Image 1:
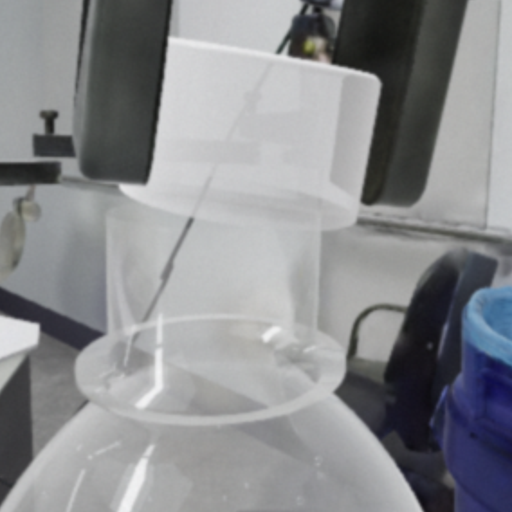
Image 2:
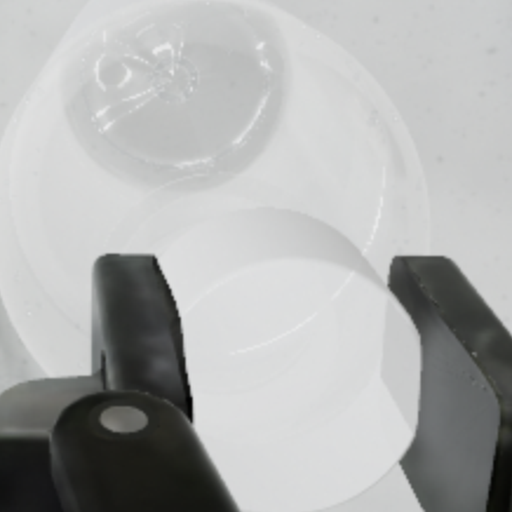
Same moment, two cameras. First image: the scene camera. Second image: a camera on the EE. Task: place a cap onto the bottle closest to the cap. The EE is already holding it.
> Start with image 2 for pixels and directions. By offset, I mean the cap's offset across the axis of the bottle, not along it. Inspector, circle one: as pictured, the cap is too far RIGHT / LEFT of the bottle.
Right
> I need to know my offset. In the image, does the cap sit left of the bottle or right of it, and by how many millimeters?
Right of it, 3.6 mm
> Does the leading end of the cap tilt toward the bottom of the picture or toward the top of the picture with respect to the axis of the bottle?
Up
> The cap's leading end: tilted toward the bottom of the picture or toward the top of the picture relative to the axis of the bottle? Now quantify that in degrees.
Up, 5.9°
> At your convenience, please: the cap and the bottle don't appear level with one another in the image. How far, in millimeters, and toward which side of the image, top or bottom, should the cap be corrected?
Toward the bottom, 1.7 mm
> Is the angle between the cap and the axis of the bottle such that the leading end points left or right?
Left
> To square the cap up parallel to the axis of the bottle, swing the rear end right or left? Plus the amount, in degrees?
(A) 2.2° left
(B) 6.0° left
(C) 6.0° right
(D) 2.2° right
B
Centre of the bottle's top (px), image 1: (215, 349)
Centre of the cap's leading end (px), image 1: (241, 199)
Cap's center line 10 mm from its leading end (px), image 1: (252, 120)
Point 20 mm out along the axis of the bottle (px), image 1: (216, 191)
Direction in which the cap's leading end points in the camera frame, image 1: [-0.17, 0.97, 0.19]
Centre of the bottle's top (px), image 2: (220, 300)
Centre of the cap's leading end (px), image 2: (259, 328)
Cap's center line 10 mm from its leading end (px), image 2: (275, 362)
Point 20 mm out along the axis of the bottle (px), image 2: (228, 344)
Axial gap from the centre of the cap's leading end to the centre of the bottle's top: 18.8 mm
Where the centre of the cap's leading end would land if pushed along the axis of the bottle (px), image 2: (248, 288)
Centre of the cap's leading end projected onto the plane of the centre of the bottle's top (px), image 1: (239, 341)
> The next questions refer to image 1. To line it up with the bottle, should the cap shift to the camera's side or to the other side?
the camera's side
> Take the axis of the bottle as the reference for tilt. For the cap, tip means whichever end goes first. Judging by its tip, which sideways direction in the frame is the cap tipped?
Left
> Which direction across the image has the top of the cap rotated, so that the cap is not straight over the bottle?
Right
